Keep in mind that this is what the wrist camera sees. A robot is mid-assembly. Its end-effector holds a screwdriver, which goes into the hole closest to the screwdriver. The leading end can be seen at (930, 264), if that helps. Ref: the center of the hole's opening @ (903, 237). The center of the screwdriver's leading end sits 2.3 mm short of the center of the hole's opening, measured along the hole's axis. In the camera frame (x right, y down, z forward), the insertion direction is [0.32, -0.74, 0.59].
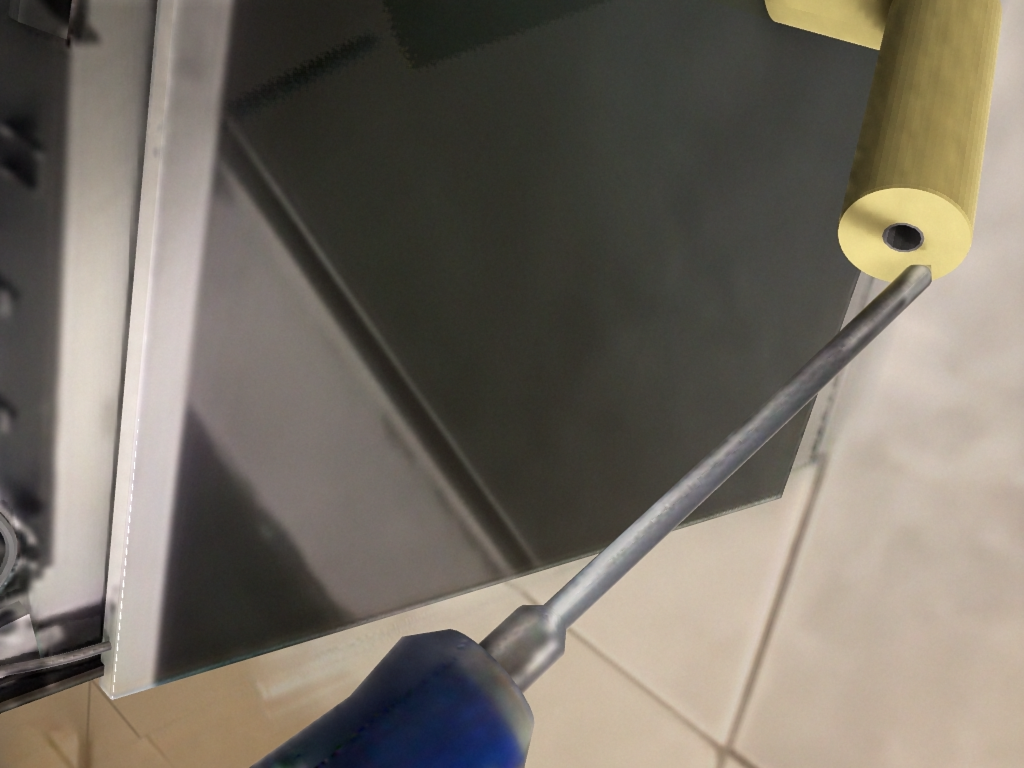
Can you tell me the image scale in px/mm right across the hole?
7.6

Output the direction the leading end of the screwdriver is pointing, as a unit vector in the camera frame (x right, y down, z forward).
[0.69, -0.57, 0.44]

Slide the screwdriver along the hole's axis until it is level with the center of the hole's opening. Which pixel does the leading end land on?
(932, 253)

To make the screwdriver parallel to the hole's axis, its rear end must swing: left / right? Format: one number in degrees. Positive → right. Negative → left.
+25

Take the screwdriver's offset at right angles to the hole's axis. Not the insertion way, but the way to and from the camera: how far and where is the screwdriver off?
2.2 mm too far from the camera

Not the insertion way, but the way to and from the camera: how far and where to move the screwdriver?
2.2 mm closer to the camera

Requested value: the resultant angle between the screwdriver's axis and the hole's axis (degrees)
25

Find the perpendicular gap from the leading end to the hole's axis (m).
0.0047
